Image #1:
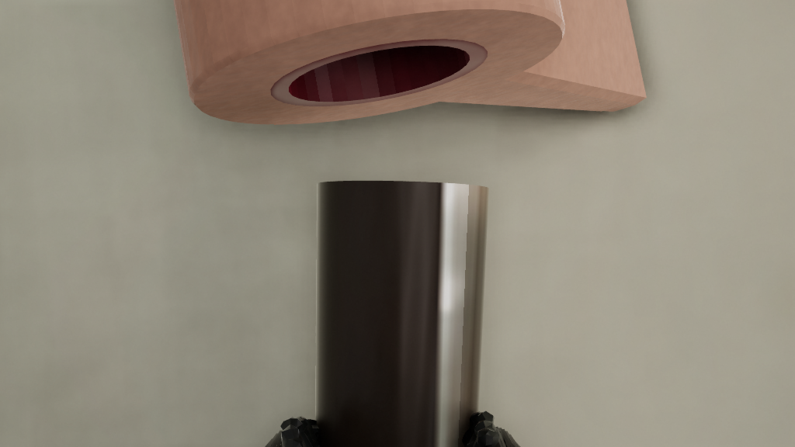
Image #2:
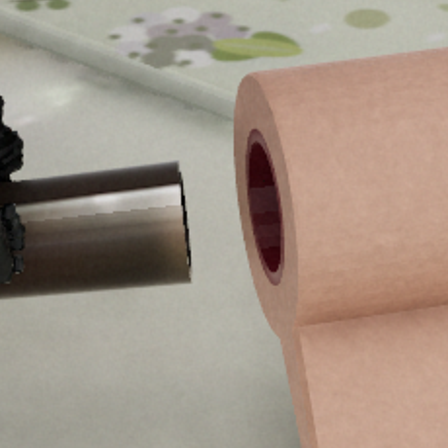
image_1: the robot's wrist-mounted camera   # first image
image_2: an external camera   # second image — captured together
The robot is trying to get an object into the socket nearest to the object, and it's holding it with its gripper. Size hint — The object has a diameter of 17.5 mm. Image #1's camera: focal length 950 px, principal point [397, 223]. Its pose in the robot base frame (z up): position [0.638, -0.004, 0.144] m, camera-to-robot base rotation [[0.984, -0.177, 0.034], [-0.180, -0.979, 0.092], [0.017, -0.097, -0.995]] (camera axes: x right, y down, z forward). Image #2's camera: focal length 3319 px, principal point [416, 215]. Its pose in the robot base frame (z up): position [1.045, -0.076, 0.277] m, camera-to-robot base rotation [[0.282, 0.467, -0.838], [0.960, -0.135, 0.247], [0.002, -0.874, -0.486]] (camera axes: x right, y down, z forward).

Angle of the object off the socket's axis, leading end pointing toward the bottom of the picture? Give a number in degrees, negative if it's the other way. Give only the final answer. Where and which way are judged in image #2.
2
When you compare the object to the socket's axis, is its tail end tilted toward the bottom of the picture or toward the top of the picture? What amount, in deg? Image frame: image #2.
2 deg up
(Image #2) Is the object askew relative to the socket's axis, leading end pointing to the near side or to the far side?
near side
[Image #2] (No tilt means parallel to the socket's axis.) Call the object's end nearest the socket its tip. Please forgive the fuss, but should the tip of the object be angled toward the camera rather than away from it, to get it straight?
No
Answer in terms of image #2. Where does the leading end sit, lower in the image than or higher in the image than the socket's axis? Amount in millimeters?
0.5 mm lower
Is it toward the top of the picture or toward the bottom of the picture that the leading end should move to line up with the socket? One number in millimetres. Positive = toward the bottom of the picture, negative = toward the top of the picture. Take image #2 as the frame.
-0.5
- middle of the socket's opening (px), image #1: [379, 75]
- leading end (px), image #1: [402, 186]
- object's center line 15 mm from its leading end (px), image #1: [399, 333]
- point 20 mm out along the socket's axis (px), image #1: [414, 267]
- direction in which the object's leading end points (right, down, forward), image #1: [0.03, -1.00, 0.02]
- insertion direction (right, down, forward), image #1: [-0.18, -0.98, 0.09]
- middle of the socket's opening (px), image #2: [264, 207]
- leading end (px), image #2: [185, 221]
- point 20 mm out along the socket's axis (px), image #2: [127, 226]
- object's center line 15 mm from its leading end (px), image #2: [79, 233]
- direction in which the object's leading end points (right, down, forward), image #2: [0.99, -0.11, 0.03]
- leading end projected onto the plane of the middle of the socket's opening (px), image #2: [265, 210]
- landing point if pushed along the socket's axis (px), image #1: [382, 76]
